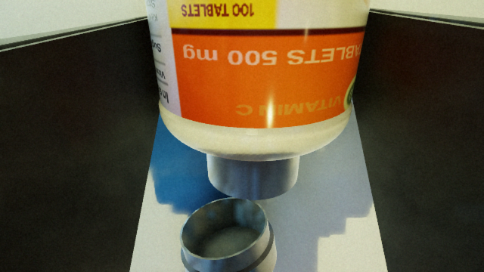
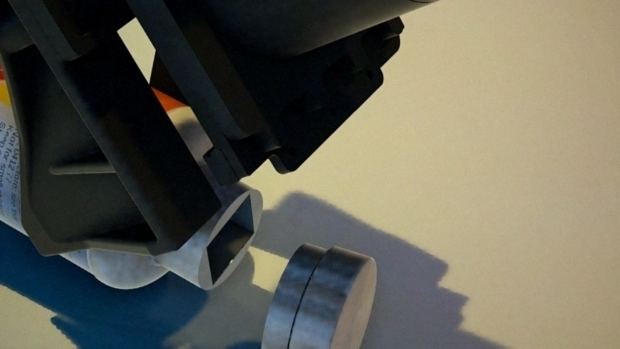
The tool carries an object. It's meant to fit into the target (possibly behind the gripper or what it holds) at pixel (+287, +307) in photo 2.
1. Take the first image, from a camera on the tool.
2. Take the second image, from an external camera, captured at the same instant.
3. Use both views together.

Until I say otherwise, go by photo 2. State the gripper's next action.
Swing the object's tail end 11° down in the image and 4° closer to the camera, pivoting on its leading end. Move the object 12.9 mm down in the image and 9.7 mm closer to the camera. Then guide it straight in.
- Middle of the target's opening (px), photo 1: (223, 223)
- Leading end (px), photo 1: (252, 170)
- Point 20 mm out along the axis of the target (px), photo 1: (213, 181)
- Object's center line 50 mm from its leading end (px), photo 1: (255, 17)
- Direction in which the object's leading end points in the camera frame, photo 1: [0.00, 0.90, 0.44]
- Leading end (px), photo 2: (231, 240)
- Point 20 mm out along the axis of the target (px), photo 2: (220, 285)
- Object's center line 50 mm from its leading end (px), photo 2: (91, 162)
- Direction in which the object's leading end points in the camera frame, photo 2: [0.84, 0.44, -0.33]
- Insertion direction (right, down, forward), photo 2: [0.92, 0.28, -0.26]
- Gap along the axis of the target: 24.2 mm
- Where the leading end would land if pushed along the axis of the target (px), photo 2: (310, 265)
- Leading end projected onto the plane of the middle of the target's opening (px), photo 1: (261, 224)
